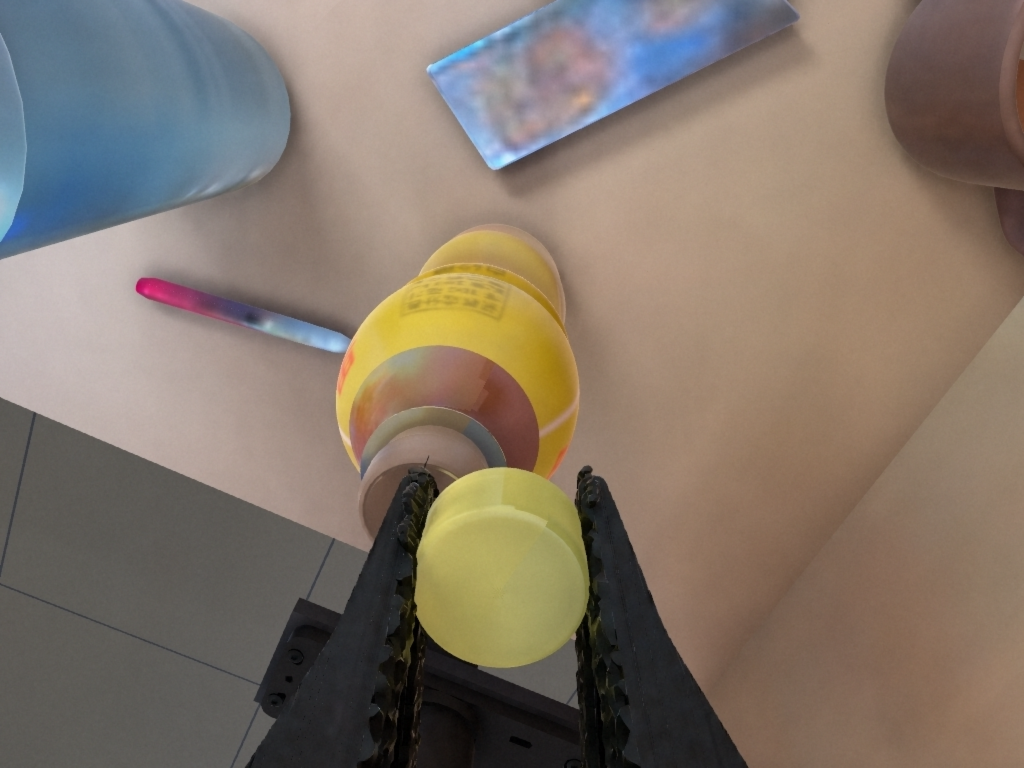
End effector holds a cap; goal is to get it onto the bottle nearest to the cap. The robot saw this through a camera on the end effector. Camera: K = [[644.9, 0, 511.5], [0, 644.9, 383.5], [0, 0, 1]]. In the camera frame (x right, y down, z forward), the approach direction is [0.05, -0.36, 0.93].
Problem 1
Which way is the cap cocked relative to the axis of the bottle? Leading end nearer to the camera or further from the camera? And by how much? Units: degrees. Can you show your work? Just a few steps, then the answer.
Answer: If it were straight, the cap would be seen about 35° from end-on
It's seen about 28° from end-on
Its back end leans 35 - 28 = 7° nearer to the camera, so its leading end points further from the camera
Final answer: 7° further
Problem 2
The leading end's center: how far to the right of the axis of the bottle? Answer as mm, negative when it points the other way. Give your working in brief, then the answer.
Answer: Leading end at [503, 543], bottle at [420, 515]
Gap along the axis ≈ 7.1 mm
Pushed straight on, it lands at [505, 521]
Its miss has a component of 84.6 px to the right
Scale that way ≈ 5.06 px/mm
Offset = 84.6 / 5.06 = 16.7 mm
Final answer: +16.7
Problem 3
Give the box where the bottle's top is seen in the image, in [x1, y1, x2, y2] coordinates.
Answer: [358, 459, 483, 567]
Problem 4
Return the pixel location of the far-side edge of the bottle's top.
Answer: [411, 566]
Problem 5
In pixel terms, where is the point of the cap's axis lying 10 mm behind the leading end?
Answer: [501, 571]
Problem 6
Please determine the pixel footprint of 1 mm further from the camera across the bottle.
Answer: 4.3
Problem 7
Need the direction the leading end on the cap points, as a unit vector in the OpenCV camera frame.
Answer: [0.03, -0.24, 0.97]
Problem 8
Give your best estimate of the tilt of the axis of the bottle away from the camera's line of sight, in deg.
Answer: 34
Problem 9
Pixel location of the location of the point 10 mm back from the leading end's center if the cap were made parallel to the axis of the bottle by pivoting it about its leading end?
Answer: [500, 577]
